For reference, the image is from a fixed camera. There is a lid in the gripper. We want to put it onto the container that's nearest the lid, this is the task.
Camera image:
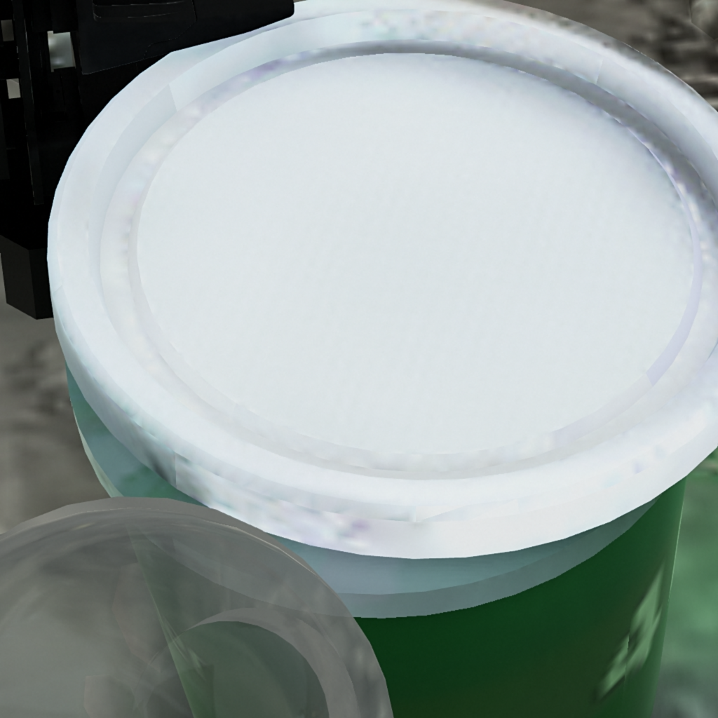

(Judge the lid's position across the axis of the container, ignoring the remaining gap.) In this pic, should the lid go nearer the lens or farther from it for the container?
Nearer

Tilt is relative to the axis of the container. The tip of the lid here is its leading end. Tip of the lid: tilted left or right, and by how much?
Left by 5.5°

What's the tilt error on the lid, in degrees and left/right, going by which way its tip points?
5.5° left

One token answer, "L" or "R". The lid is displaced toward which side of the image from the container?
R

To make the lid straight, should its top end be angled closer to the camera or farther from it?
It should be angled closer to the camera.
